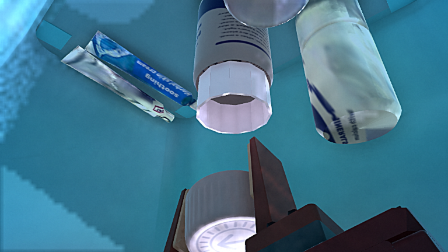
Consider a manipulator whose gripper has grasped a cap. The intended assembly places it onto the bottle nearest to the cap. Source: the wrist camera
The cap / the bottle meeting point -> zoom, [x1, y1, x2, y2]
[110, 12, 350, 252]
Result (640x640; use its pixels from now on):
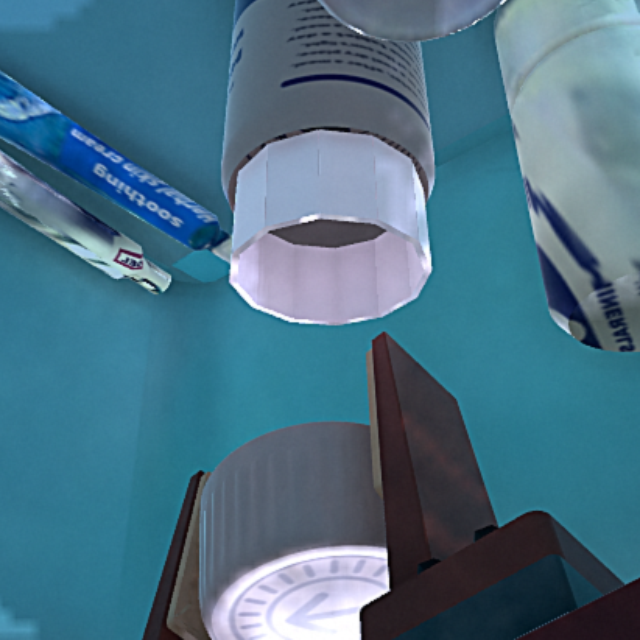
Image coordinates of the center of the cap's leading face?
(318, 500)
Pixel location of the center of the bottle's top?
(329, 275)
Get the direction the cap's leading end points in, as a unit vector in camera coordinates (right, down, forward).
[-0.09, -0.61, 0.78]
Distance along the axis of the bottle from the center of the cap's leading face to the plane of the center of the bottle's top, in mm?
39.0 mm
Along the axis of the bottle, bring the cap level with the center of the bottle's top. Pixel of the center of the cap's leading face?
(317, 329)
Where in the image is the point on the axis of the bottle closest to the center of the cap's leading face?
(332, 465)
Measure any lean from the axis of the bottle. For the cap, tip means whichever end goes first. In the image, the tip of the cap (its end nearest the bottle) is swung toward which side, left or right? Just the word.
left
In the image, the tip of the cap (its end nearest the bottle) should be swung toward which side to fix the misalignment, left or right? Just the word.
right
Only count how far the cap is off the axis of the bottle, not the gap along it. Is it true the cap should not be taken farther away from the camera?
Yes
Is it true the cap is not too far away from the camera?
No
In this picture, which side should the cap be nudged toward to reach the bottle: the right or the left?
It should be nudged toward the right.
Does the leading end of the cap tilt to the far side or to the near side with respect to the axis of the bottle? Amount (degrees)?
21° to the far side
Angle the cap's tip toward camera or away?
toward
